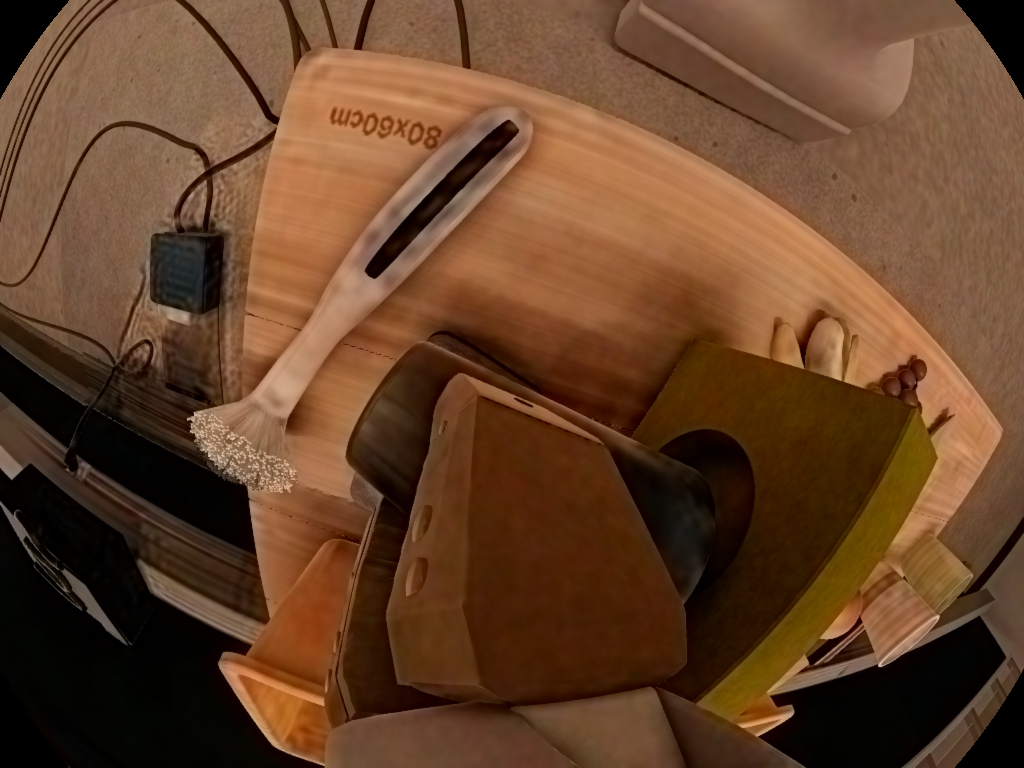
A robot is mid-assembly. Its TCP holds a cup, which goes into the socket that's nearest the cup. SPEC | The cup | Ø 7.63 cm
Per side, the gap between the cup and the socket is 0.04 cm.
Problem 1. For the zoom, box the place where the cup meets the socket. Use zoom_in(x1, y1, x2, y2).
zoom_in(360, 168, 960, 768)
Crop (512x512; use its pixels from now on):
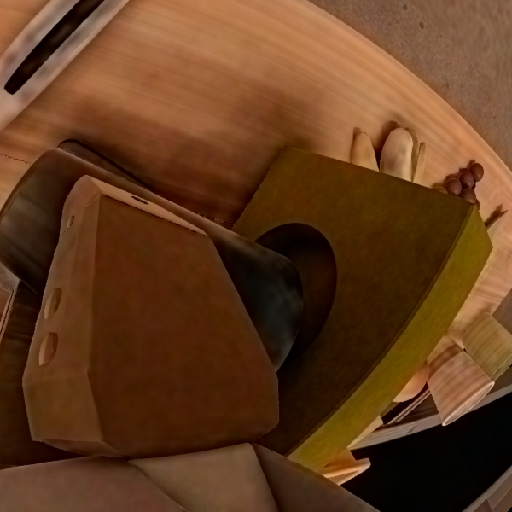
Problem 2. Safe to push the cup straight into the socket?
No. Tilt the cup's back end 3 deg toward the bottom of the picture and 7 deg nearer to the camera, pivoting on its leading end. Move the cup 19.8 mm toward the top of the picture and 4.9 mm further from the camera. Then push it straight in.
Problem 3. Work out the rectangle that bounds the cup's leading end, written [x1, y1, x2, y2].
[186, 254, 304, 410]
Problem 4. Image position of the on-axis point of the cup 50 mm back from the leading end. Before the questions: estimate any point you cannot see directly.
[143, 277]
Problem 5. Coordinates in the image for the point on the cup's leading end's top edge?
[278, 253]
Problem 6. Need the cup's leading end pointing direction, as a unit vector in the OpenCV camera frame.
[0.84, 0.53, 0.10]
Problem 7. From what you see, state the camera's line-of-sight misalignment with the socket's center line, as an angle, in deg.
48 deg
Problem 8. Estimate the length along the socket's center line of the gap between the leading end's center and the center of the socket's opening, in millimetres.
11.7 mm
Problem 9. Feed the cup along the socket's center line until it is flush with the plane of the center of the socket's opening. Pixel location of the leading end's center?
[255, 335]
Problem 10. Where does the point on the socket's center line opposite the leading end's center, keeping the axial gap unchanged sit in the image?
[252, 286]
